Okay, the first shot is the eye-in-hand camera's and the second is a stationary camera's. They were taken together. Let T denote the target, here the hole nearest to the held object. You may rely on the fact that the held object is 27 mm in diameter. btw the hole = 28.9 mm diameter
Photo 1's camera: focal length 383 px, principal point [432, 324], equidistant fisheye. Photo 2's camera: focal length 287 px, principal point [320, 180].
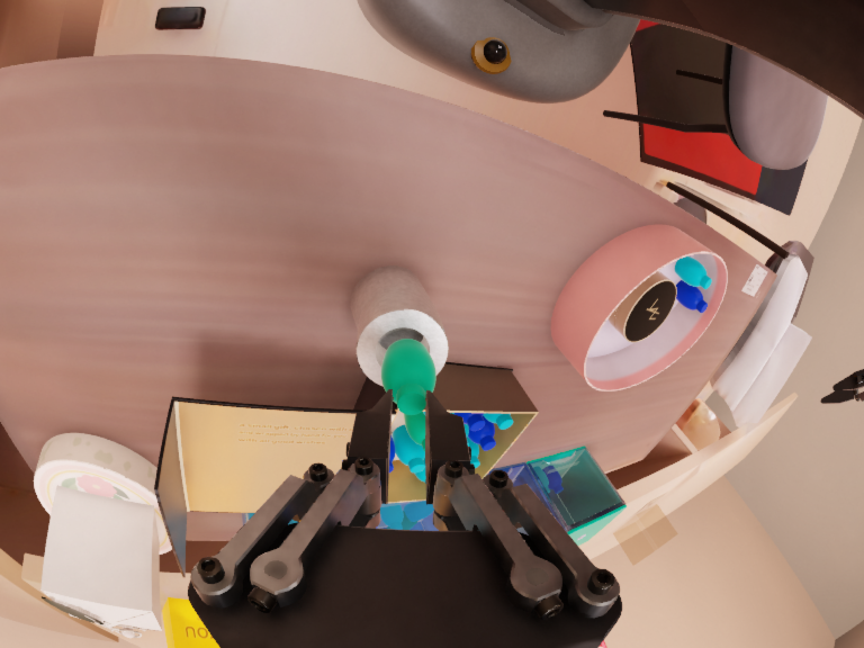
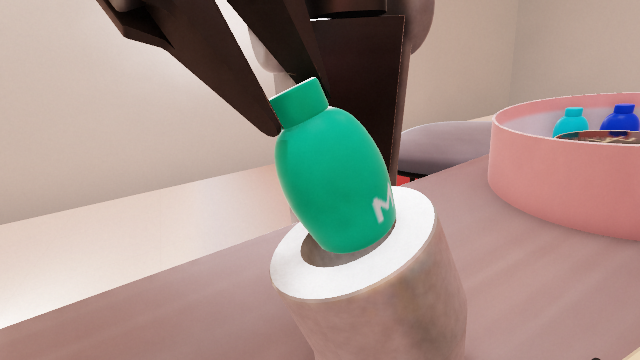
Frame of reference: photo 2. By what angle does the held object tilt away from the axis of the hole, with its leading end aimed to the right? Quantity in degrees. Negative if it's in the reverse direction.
+1
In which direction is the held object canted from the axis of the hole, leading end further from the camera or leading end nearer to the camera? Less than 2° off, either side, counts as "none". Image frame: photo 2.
none
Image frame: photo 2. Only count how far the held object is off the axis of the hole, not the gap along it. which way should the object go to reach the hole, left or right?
left
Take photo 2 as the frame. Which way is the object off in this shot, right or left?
It's off to the right.
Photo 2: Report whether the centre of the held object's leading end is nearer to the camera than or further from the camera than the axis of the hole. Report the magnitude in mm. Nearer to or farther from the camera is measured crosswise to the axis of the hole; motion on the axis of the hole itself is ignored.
1 mm nearer
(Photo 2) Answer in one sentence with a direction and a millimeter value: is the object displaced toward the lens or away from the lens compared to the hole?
It is displaced 1 mm toward the lens.
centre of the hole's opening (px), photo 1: [402, 352]
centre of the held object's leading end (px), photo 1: [406, 356]
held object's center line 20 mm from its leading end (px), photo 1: [408, 378]
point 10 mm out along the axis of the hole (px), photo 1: [404, 362]
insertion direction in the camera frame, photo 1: [-0.13, -0.43, 0.89]
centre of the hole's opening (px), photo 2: [346, 231]
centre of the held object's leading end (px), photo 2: [357, 227]
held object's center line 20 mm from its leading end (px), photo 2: [327, 165]
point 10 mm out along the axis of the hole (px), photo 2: [332, 201]
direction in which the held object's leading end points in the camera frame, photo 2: [0.42, 0.85, 0.32]
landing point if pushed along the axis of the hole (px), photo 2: [357, 227]
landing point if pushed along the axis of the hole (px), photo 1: [406, 356]
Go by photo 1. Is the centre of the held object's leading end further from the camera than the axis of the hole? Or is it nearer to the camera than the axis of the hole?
further
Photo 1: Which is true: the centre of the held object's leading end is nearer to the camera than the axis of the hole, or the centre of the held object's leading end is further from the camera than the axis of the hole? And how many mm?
3 mm further
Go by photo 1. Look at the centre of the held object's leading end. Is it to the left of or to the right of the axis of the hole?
right
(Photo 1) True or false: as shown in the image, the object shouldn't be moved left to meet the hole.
False
